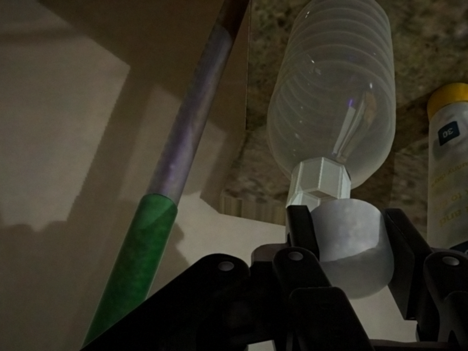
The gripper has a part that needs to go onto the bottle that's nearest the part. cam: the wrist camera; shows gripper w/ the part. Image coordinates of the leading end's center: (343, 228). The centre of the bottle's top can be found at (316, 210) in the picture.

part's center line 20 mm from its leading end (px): (351, 272)
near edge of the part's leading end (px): (347, 197)
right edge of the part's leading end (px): (384, 228)
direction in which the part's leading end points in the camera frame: [0.05, -0.62, 0.78]
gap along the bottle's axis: 9.5 mm
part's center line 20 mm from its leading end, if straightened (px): (339, 272)
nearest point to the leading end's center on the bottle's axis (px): (313, 228)
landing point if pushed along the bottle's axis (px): (344, 209)
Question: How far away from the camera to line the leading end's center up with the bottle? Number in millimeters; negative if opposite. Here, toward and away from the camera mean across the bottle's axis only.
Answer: 2.2
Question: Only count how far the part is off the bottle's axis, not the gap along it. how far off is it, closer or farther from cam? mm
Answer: closer, 2.2 mm
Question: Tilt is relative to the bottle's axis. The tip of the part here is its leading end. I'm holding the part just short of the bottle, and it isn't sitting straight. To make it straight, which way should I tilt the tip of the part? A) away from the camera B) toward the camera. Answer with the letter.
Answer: B
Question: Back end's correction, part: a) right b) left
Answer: b
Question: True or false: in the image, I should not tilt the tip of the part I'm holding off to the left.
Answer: True
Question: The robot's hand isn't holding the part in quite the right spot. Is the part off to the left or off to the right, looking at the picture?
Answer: It's off to the right.
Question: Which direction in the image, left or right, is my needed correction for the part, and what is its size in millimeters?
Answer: Left, 10.1 mm
